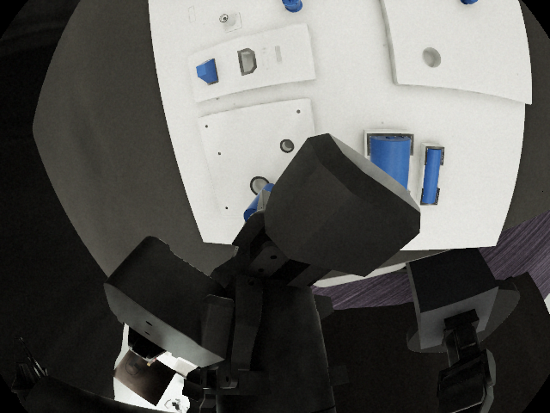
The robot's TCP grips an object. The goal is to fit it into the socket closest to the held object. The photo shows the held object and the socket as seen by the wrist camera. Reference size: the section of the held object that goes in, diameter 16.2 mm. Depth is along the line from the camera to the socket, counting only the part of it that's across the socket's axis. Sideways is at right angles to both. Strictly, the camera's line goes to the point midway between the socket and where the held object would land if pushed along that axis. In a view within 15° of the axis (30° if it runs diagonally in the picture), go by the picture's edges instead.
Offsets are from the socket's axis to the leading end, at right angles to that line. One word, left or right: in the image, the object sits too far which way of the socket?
right
